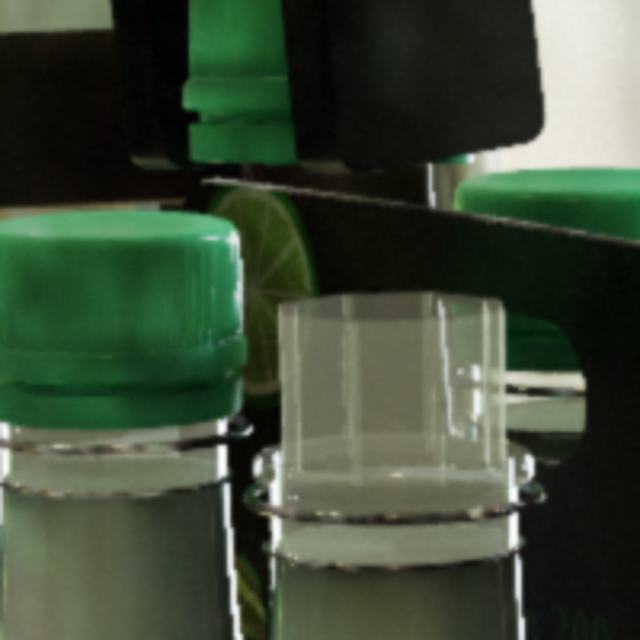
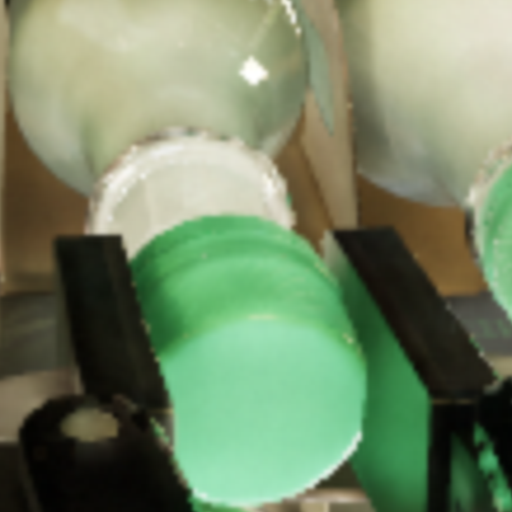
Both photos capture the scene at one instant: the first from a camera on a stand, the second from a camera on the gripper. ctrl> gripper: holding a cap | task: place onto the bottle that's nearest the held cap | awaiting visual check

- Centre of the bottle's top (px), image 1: (390, 307)
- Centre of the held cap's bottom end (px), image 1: (332, 162)
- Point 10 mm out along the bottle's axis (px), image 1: (389, 195)
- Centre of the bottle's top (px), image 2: (202, 290)
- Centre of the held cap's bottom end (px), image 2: (219, 308)
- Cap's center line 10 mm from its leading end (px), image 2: (236, 364)
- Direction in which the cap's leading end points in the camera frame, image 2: [-0.05, -0.41, 0.91]
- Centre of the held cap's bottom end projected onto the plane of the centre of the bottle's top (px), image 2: (206, 249)
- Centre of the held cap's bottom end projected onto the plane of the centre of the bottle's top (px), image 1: (335, 312)
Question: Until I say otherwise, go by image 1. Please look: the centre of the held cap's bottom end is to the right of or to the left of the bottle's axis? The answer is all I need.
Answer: Left
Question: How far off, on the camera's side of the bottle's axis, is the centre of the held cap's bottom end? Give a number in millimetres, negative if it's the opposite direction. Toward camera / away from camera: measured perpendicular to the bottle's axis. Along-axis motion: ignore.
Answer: 2.8
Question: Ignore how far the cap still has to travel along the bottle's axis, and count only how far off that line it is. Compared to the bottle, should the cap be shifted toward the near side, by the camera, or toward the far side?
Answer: Toward the far side, 2.8 mm.
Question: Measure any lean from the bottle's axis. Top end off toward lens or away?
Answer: away
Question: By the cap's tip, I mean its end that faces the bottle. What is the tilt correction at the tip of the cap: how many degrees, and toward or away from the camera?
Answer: 5° away from the camera
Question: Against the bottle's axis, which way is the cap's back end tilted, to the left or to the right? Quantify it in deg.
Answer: 1 degree right
